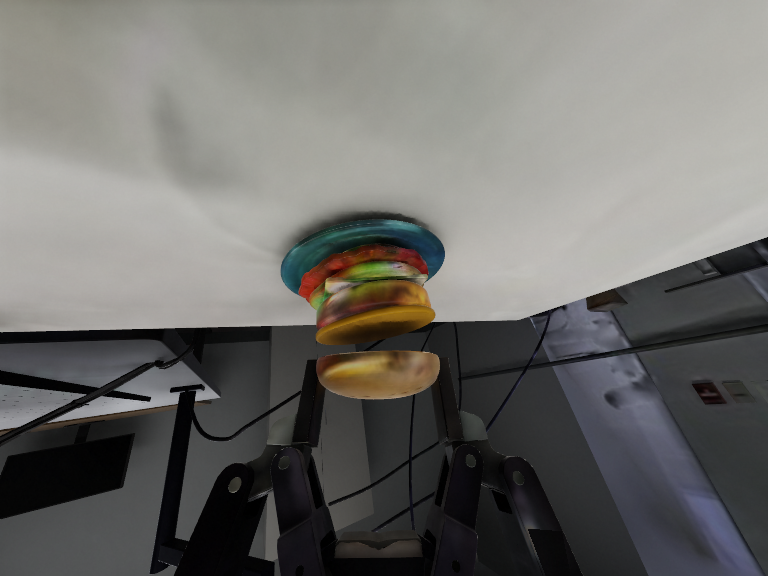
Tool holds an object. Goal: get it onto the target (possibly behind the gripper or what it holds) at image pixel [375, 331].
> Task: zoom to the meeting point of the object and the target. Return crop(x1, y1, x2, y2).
crop(250, 230, 440, 420)
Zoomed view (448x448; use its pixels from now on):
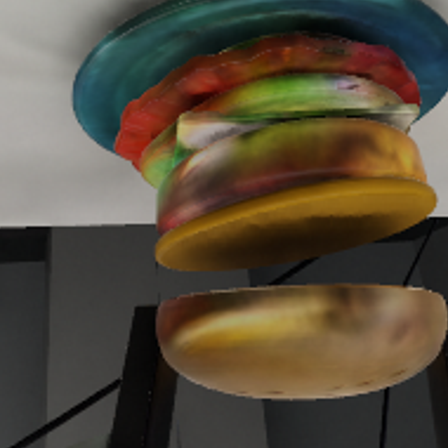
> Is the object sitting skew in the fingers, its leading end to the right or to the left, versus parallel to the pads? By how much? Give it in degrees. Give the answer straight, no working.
0°
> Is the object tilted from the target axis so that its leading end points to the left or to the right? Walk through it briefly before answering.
Leading end at (303, 299)
20 mm back along its center line: (305, 389)
If it were straight, that would be at (316, 388)
The difference has a component of 11.9 px to the left
At about 4.36 px/mm, that's 11.9 / 4.36 = 2.7 mm
Its tail end leans asin(2.7 / 20) = 8° that way, so its leading end points to the right
So: right
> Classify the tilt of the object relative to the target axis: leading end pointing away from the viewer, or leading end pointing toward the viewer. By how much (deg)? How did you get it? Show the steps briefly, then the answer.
If it were straight, the object would be seen about 83° from end-on
It's seen about 85° from end-on
Its tail end leans 85 - 83 = 2° away from the viewer, so its leading end points toward the viewer
So: toward, 2°
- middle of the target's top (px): (295, 240)
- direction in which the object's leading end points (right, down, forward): [-0.03, -0.93, 0.37]
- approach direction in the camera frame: [-0.16, -0.91, 0.39]
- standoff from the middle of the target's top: 13.8 mm
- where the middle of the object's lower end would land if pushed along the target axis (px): (295, 243)
